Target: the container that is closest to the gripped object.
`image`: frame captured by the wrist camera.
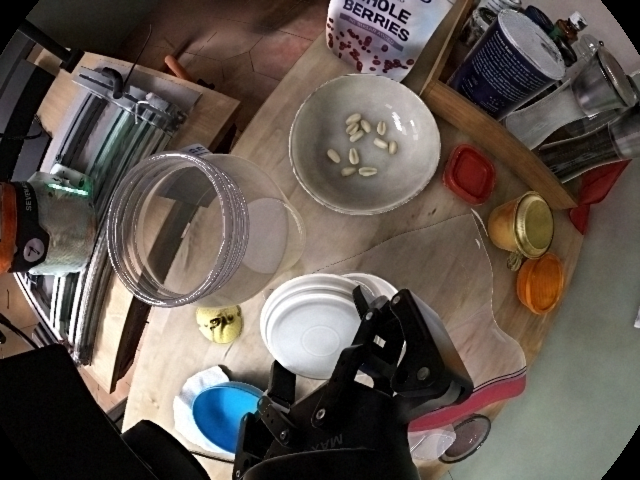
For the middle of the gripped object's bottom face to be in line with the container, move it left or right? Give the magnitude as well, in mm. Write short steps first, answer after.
Leading end at [322, 332], container at [356, 328]
Gap along the axis ≈ 11.9 mm
Pushed straight on, it lands at [322, 327]
Its miss has a component of 33.7 px left
Scale that way ≈ 1.22 px/mm
Offset = 33.7 / 1.22 = 27.6 mm
So: right, 27.6 mm

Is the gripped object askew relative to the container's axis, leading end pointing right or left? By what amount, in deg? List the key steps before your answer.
Leading end at [322, 332]
10 mm back along its center line: [321, 339]
If it were straight, that would be at [322, 337]
The difference has a component of 0.9 px left
At about 1.35 px/mm, that's 0.9 / 1.35 = 0.7 mm
Its rear end leans asin(0.7 / 10) = 4° that way, so its leading end points right
So: right, 4°

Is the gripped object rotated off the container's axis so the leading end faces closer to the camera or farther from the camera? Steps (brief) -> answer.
If it were straight, the gripped object would be seen about 20° from end-on
It's seen about 33° from end-on
Its rear end leans 33 - 20 = 13° farther from the camera, so its leading end points closer to the camera
So: closer

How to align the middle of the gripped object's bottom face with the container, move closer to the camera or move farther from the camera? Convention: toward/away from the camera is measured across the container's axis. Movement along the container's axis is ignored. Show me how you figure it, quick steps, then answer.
Leading end at [322, 332], container at [356, 328]
Gap along the axis ≈ 11.9 mm
Pushed straight on, it lands at [322, 327]
Its miss has a component of 7.0 px closer to the camera
Scale that way ≈ 1.12 px/mm
Offset = 7.0 / 1.12 = 6.2 mm
So: farther

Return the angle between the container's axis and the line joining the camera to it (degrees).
21°

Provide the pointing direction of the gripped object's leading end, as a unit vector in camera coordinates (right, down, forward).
[0.04, -0.21, 0.98]

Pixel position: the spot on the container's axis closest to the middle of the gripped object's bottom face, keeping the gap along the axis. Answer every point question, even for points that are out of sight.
[358, 333]
